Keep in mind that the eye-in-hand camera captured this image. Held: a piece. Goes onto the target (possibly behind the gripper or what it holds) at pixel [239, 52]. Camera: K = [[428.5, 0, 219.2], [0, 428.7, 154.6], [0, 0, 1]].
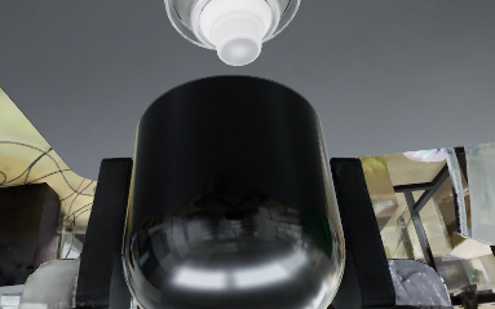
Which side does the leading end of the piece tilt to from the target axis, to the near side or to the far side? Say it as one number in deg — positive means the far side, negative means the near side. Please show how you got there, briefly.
If it were straight, the piece would be seen about 59° from end-on
It's seen about 51° from end-on
Its rear end leans 59 - 51 = 8° to the near side, so its leading end points to the far side
Answer: 8

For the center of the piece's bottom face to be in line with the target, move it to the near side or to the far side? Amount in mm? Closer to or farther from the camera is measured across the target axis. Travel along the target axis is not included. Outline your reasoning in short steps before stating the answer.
Leading end at (229, 142), target at (239, 52)
Gap along the axis ≈ 38.0 mm
Pushed straight on, it lands at (220, 45)
Its miss has a component of 8.5 px to the near side
Scale that way ≈ 2.12 px/mm
Offset = 8.5 / 2.12 = 4.0 mm
Answer: 4.0 mm to the far side

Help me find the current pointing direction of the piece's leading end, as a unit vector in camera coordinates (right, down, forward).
[-0.01, -0.80, 0.60]
